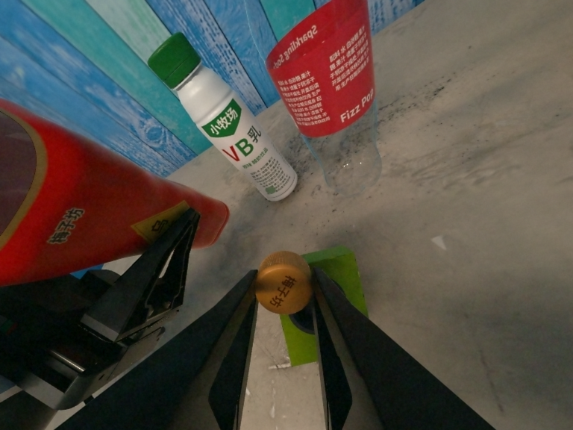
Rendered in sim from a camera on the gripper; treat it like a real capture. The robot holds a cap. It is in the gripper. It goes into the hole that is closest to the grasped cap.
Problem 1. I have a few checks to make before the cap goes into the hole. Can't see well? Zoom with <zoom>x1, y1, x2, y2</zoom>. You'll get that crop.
<zoom>160, 150, 390, 380</zoom>
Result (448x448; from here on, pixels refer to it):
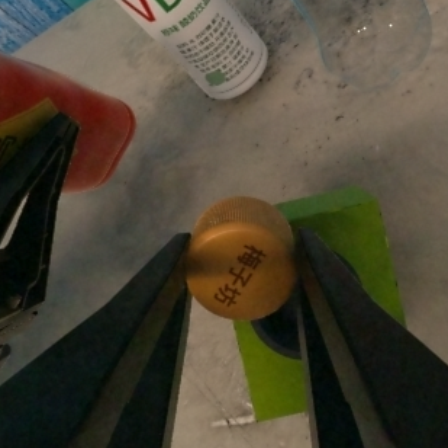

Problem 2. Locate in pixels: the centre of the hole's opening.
(305, 302)

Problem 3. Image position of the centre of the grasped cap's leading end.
(242, 242)

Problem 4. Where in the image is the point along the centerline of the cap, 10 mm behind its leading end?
(241, 263)

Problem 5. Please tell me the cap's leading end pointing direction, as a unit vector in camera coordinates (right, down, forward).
[0.02, -0.25, 0.97]

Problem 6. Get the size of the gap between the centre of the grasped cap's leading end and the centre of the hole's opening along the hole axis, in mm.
7.7

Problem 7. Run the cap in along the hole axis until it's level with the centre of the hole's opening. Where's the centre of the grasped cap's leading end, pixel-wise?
(243, 233)

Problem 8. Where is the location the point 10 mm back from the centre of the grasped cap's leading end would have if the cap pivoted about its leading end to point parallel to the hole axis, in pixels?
(241, 255)

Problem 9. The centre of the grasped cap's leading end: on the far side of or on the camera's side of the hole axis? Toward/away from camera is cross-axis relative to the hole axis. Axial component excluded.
Camera's side

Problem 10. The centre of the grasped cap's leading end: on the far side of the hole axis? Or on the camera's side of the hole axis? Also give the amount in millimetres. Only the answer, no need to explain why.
25.3 mm to the camera's side

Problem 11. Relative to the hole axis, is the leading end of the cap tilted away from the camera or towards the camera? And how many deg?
13° towards
